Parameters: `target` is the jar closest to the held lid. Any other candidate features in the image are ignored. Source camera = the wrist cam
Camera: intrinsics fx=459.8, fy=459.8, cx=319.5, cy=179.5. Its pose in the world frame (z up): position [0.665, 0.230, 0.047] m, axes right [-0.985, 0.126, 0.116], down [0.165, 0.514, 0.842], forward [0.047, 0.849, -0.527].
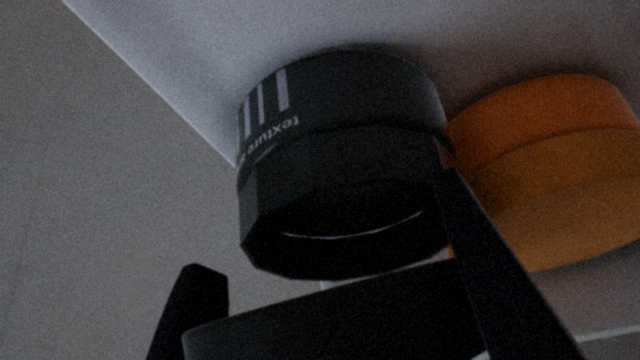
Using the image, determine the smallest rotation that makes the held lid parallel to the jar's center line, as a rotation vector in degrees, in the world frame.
[17, 6, 0]
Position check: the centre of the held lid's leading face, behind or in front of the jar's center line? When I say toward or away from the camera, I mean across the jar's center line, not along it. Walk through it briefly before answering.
Leading end at x=327, y=294, jar at x=356, y=240
Gap along the axis ≈ 16.5 mm
Pushed straight on, it lands at x=319, y=236
Its miss has a component of 9.8 px toward the viewer
Scale that way ≈ 1.47 px/mm
Offset = 9.8 / 1.47 = 6.7 mm
Answer: In front
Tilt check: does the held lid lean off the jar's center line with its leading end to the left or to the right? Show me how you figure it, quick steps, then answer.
Leading end at x=327, y=294
10 mm back along its center line: x=337, y=334
If it were straight, that would be at x=332, y=334
The difference has a component of 4.7 px to the right
At about 4.02 px/mm, that's 4.7 / 4.02 = 1.2 mm
Its back end leans asin(1.2 / 10) = 7° that way, so its leading end points to the left
Answer: Left
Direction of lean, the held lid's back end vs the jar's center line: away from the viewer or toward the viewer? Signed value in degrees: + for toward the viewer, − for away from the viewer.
-17
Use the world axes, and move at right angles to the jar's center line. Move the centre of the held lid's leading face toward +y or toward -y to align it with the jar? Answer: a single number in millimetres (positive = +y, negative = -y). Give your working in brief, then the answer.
Move to the right ≈ 10.1 mm, along [-1.00, 0.03, 0.00]
Move away from the viewer ≈ 6.6 mm, along [0.03, 1.00, 0.00]
y: 10.1 × 0.03 + 6.6 × 1.0 = 6.9 mm
Answer: +6.9
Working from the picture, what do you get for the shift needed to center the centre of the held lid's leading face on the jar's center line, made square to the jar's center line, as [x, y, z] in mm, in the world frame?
[-9.9, 6.9, 0.0]
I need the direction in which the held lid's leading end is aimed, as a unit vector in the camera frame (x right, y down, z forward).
[-0.25, -0.93, 0.26]
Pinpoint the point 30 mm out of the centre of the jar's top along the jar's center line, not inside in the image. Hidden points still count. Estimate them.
x=375, y=348
